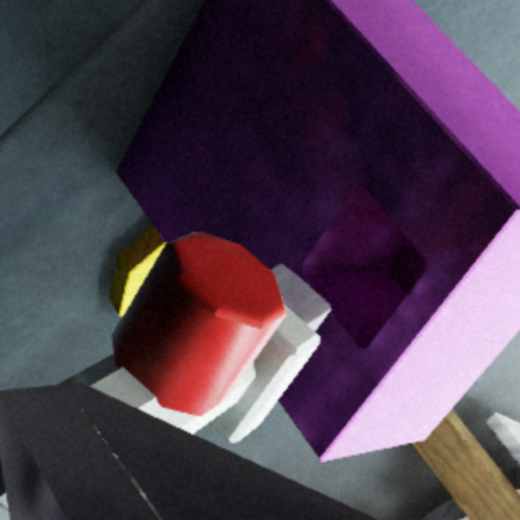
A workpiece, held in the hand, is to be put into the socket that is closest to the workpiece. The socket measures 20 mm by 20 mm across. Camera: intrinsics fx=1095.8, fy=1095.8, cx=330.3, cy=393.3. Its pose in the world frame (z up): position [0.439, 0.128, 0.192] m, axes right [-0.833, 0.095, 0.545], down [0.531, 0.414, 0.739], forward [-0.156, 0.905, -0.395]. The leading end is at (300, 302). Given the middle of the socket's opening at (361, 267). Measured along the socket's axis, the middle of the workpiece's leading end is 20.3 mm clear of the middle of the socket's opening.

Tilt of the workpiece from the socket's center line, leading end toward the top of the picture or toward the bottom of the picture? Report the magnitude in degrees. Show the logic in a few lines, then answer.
Leading end at (300, 302)
30 mm back along its center line: (195, 368)
If it were straight, that would be at (140, 309)
The difference has a component of 58.9 px toward the bottom of the picture
At about 7.89 px/mm, that's 58.9 / 7.89 = 7.5 mm
Its back end leans asin(7.5 / 30) = 14° that way, so its leading end points toward the top of the picture
=> Up, 14°
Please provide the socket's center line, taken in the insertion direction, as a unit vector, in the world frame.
[-0.72, 0.69, 0.00]
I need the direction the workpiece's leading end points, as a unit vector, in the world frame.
[-0.66, 0.66, -0.36]
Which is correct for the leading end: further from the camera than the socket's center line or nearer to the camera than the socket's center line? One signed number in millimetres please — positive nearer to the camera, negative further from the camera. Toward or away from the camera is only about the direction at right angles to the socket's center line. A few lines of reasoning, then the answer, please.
Leading end at (300, 302), socket at (361, 267)
Gap along the axis ≈ 20.3 mm
Pushed straight in, it lands at (386, 297)
Its miss has a component of 24.9 px nearer to the camera
Scale that way ≈ 4.72 px/mm
Offset = 24.9 / 4.72 = 5.3 mm
=> 5.3
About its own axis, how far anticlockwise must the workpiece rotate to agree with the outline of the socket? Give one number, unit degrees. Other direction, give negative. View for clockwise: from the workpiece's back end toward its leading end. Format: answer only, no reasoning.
0
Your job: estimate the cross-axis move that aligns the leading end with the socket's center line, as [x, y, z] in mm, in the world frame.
[0.2, 0.2, -7.3]
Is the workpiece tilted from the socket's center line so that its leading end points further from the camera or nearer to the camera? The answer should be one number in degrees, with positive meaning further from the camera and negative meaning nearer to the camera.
16
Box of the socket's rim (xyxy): [298, 180, 430, 353]
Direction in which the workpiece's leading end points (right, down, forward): [0.42, -0.35, 0.84]
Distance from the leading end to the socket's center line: 7.3 mm
